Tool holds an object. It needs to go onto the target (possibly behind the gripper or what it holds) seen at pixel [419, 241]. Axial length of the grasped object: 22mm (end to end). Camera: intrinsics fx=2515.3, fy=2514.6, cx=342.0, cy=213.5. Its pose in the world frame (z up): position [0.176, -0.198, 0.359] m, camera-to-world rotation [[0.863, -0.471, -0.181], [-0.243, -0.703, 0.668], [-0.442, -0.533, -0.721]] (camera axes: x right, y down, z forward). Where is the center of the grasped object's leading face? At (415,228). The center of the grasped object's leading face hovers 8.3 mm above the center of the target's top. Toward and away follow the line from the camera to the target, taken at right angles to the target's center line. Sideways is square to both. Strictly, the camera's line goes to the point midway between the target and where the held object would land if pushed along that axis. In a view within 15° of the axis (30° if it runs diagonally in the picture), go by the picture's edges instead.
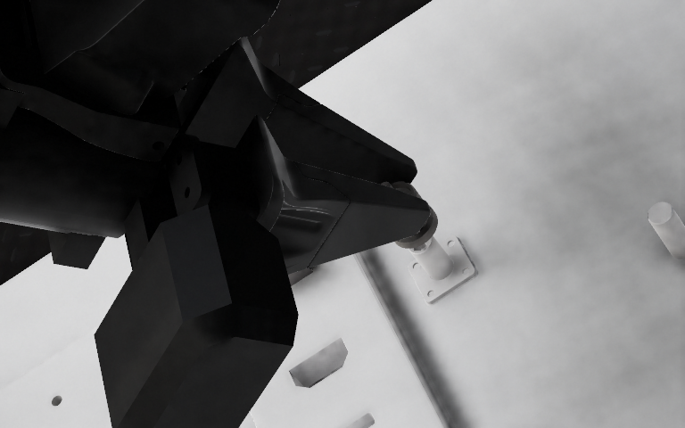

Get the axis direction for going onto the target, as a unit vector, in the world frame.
[0.00, 0.00, -1.00]

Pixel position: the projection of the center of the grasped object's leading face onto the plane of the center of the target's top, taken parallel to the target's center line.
(427,243)

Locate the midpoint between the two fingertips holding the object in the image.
(414,197)

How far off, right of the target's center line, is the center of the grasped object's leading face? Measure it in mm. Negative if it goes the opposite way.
2

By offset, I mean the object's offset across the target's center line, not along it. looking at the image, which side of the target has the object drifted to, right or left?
right

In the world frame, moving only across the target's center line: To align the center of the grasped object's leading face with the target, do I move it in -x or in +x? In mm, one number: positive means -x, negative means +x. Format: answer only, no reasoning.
2

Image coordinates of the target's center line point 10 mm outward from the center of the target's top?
(405,223)

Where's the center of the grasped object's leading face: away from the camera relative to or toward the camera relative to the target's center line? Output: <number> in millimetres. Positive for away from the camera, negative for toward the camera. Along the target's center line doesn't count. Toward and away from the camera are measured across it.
-2

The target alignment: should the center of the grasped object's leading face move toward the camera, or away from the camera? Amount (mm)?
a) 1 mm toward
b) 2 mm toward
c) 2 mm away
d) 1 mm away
c

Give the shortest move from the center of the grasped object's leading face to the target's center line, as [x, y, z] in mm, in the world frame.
[-2.0, 1.9, 0.0]
